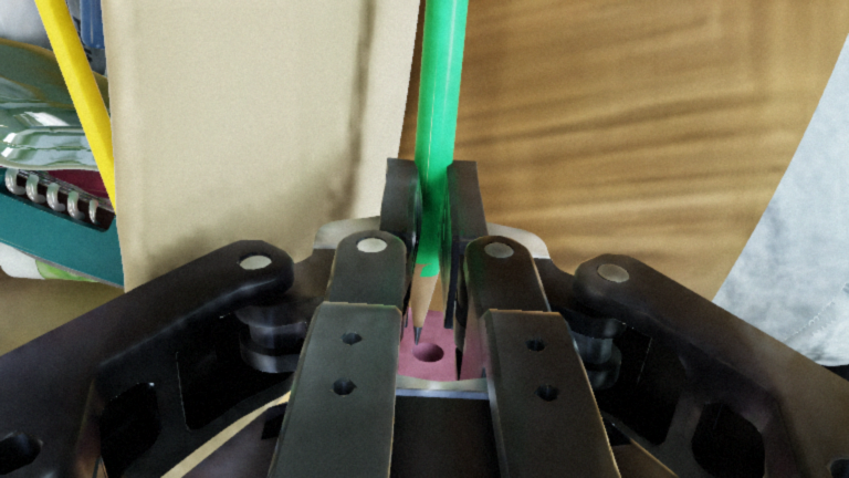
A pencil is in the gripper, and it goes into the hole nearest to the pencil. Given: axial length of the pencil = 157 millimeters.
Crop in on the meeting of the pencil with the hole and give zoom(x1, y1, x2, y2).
zoom(380, 240, 520, 380)
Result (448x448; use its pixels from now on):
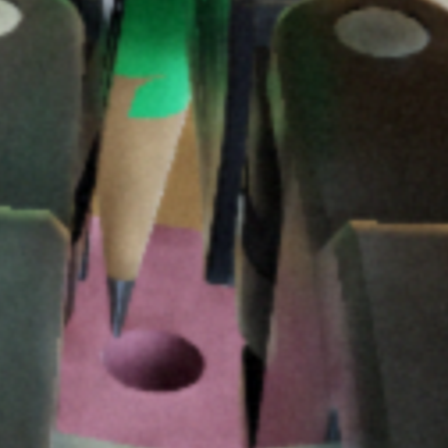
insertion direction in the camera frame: [-0.07, 0.89, 0.45]
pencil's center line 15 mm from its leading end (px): (130, 171)
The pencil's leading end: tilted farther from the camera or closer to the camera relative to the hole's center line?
closer
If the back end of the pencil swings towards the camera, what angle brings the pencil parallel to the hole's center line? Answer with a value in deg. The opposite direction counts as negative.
4
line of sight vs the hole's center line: 54°
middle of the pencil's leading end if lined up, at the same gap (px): (154, 340)
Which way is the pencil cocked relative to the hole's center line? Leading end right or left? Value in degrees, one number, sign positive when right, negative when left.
0
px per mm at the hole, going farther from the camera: 7.5
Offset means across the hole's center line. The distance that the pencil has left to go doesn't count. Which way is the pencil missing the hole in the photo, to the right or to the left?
It's missing it to the left.
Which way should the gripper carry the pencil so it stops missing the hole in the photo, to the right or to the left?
It should carry it to the right.
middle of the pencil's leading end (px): (116, 337)
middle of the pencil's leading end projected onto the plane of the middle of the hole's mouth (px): (114, 357)
